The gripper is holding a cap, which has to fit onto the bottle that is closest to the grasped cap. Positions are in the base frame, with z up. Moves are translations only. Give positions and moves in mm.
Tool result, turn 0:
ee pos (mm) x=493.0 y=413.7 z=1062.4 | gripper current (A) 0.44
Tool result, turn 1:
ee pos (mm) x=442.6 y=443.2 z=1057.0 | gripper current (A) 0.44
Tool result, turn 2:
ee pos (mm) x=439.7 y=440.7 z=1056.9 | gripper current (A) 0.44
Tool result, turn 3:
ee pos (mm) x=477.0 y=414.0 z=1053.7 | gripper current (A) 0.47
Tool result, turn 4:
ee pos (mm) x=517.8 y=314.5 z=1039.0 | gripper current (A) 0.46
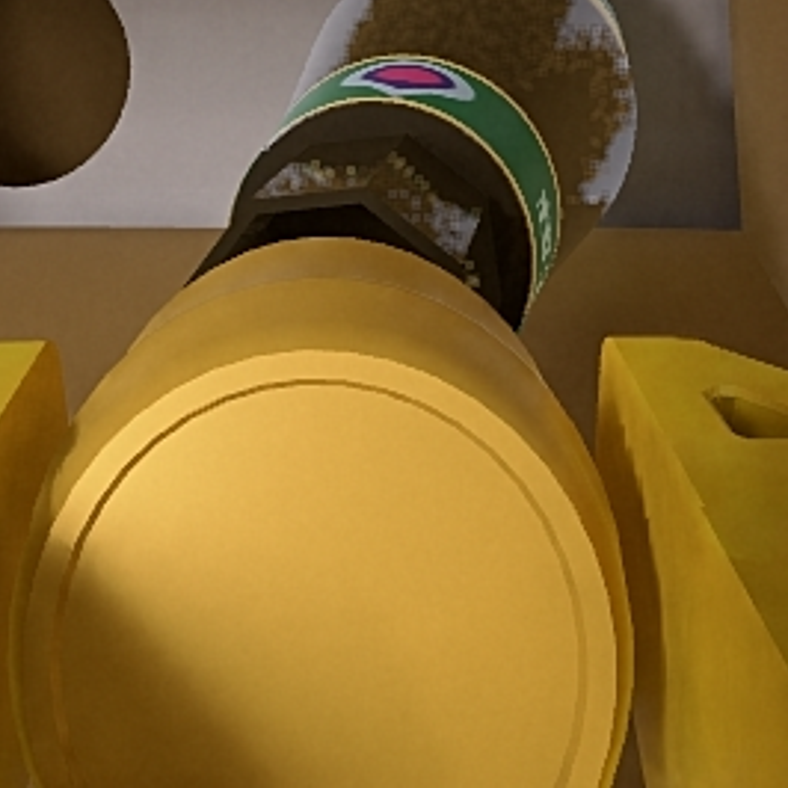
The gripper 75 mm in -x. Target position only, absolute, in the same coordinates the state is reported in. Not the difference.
x=442.8 y=314.5 z=1039.0
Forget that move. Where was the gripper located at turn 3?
x=477.0 y=414.0 z=1053.7
